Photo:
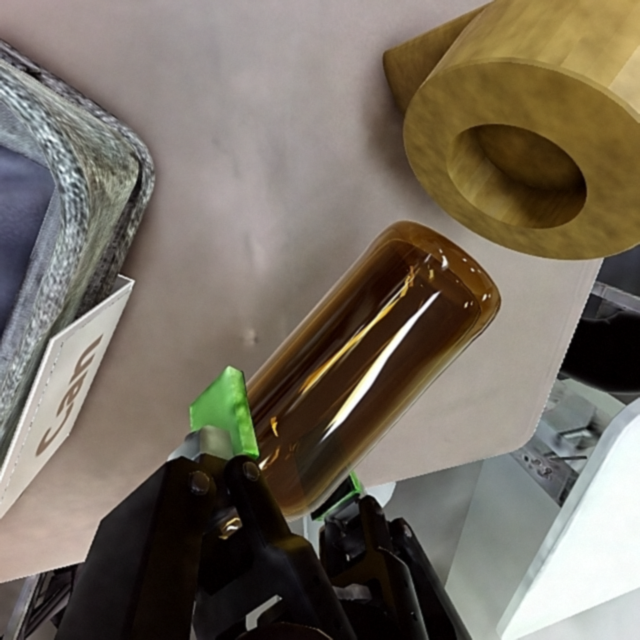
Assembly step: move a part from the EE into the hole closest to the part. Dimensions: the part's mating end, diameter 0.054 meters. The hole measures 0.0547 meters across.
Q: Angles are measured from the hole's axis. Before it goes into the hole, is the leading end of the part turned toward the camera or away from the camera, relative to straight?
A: toward
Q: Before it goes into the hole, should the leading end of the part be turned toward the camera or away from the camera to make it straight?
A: away
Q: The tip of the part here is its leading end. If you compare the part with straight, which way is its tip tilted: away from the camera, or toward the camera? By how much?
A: Toward the camera, 5 degrees
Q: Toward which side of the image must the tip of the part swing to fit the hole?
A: Left
